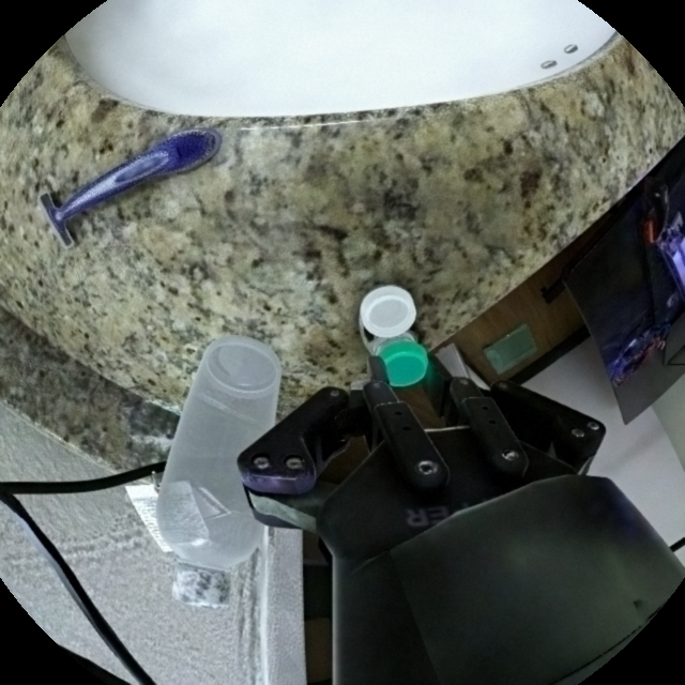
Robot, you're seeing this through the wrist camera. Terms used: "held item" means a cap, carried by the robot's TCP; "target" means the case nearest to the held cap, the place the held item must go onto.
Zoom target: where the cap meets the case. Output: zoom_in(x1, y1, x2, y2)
zoom_in(350, 300, 460, 410)
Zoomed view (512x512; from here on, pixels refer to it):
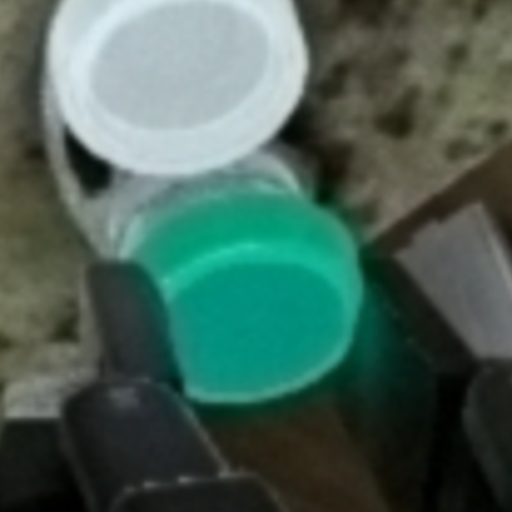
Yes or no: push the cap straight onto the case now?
No. Swing the cap's tail end 2.0° away from the viewer, pivoting on its leading end. Shift the cap 2 mm to the left and 5 mm away from the viewer. Then guide it straight on.
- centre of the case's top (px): (212, 245)
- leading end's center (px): (239, 281)
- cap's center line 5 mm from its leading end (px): (245, 309)
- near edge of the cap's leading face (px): (218, 195)
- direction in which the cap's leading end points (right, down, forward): [-0.01, -0.67, 0.74]
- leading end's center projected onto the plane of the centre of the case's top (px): (222, 217)
